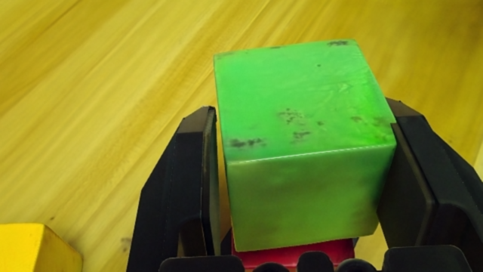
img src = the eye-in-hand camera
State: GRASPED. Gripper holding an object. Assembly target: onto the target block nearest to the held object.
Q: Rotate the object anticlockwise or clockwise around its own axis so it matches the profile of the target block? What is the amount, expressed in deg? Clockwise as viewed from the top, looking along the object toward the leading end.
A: Clockwise, 6°
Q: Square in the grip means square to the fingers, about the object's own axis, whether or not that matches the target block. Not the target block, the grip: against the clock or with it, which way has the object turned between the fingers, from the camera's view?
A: against
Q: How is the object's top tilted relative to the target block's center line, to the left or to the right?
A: Left
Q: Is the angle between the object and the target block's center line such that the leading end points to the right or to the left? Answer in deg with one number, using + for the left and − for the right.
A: -2
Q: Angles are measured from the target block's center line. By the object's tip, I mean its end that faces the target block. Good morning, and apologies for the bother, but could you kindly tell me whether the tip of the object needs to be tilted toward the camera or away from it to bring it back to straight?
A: Away
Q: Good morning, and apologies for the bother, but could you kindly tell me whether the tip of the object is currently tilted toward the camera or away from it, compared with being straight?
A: Toward
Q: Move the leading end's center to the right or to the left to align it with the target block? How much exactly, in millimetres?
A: Left, 0.3 mm
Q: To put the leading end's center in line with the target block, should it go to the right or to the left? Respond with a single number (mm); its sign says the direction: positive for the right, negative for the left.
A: -0.3
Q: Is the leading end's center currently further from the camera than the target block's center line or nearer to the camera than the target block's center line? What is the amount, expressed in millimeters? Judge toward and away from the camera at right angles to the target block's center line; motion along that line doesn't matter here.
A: Further, 0.4 mm
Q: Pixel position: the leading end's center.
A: x=292, y=187
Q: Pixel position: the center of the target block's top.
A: x=289, y=208
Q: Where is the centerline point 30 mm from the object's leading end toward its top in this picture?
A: x=297, y=118
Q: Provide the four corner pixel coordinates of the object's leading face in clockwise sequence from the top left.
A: x=223, y=146, x=338, y=133, x=375, y=236, x=235, y=254
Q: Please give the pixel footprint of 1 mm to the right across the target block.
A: 3.0
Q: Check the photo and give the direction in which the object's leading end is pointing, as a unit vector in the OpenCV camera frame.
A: [0.05, 0.68, 0.73]
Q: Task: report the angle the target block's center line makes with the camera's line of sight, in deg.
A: 25°
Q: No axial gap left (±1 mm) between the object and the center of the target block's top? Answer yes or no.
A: No
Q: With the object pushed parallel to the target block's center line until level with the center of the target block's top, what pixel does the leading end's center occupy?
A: x=290, y=207
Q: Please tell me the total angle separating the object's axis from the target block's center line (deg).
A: 9°
